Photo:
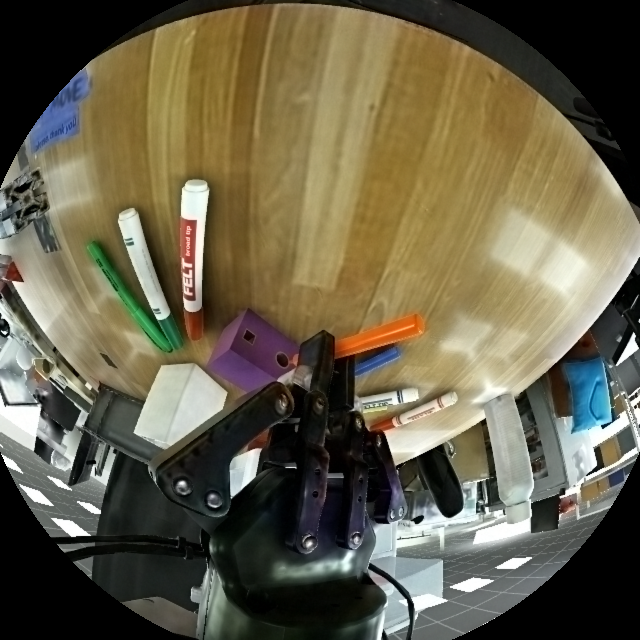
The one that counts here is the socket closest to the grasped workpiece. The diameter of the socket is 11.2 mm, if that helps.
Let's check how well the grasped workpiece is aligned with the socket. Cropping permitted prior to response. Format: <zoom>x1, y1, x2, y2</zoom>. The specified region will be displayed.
<zoom>230, 310, 330, 410</zoom>
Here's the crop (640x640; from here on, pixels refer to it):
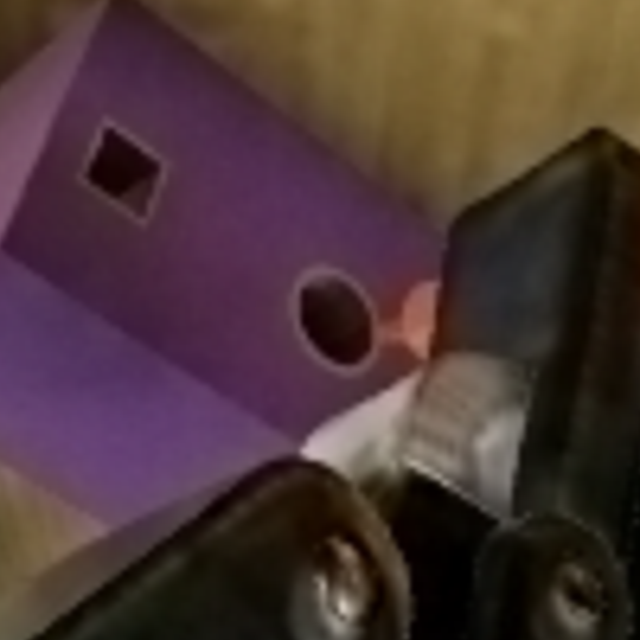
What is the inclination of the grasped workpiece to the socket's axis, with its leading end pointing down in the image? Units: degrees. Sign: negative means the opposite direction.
-6
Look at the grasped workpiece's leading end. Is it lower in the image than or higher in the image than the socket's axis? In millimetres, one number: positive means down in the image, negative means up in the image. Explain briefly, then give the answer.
Leading end at (383, 335), socket at (336, 319)
Gap along the axis ≈ 8.4 mm
Pushed straight in, it lands at (335, 359)
Its miss has a component of 35.0 px down in the image
Scale that way ≈ 8.76 px/mm
Offset = 35.0 / 8.76 = 4.0 mm
=> +4.0
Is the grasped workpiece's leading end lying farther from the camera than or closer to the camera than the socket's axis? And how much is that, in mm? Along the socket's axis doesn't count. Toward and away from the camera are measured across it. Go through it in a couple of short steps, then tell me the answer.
Leading end at (383, 335), socket at (336, 319)
Gap along the axis ≈ 8.4 mm
Pushed straight in, it lands at (335, 359)
Its miss has a component of 19.6 px closer to the camera
Scale that way ≈ 6.08 px/mm
Offset = 19.6 / 6.08 = 3.2 mm
=> Closer, 3.2 mm
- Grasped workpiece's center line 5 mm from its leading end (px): (409, 328)
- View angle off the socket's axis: 46 degrees
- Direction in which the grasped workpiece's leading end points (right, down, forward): [-0.65, 0.29, 0.70]
